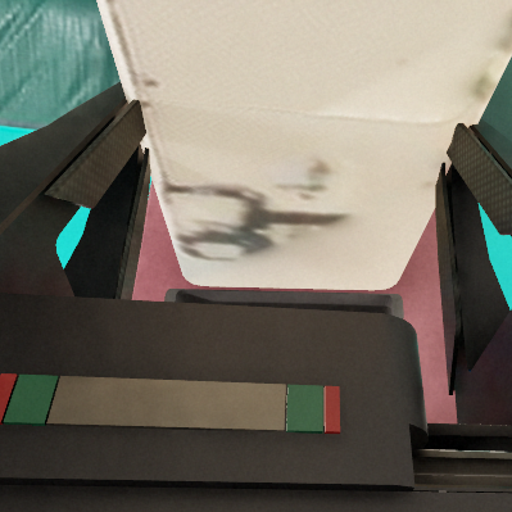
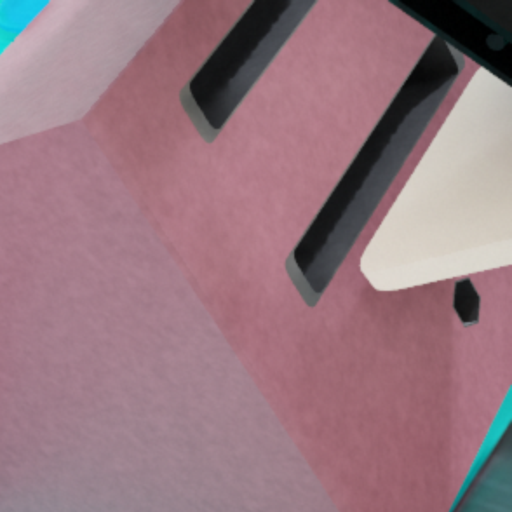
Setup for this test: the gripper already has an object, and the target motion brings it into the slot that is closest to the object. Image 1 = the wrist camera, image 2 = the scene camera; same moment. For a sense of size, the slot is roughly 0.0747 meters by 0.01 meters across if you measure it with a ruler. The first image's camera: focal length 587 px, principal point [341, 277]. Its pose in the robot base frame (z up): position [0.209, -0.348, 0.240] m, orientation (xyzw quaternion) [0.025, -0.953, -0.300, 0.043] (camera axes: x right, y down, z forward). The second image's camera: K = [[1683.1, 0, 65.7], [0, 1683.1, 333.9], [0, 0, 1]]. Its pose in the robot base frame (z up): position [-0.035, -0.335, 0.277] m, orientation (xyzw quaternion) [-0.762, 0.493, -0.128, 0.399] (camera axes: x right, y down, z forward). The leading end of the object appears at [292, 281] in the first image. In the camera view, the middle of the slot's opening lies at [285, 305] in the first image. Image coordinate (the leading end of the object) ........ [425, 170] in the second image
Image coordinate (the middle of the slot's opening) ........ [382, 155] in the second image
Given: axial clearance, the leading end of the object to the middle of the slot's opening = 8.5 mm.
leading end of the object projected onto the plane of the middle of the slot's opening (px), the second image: [388, 179]
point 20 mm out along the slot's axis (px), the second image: [471, 133]

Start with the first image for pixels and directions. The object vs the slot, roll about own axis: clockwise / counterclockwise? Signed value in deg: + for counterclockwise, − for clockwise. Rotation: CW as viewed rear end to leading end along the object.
1
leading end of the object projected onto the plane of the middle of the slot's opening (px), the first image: [291, 294]
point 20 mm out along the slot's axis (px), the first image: [286, 275]

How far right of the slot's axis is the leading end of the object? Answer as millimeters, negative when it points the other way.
2

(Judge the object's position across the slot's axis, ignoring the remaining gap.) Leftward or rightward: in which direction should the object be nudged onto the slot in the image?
Leftward
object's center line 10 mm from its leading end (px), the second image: [469, 158]

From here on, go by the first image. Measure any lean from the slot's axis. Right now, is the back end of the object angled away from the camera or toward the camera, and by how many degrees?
Toward the camera, 4 degrees

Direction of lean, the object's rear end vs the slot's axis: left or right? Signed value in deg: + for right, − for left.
1

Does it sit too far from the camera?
Yes.
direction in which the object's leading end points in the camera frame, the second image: [-0.64, 0.16, 0.75]
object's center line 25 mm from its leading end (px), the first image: [296, 245]
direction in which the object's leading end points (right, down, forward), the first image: [-0.12, 0.45, 0.89]
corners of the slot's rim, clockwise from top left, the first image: [176, 289], [392, 294], [394, 320], [173, 316]

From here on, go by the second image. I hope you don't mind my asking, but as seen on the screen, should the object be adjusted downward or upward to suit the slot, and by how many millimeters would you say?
Upward, 5 mm

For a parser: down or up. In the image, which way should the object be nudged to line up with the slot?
up
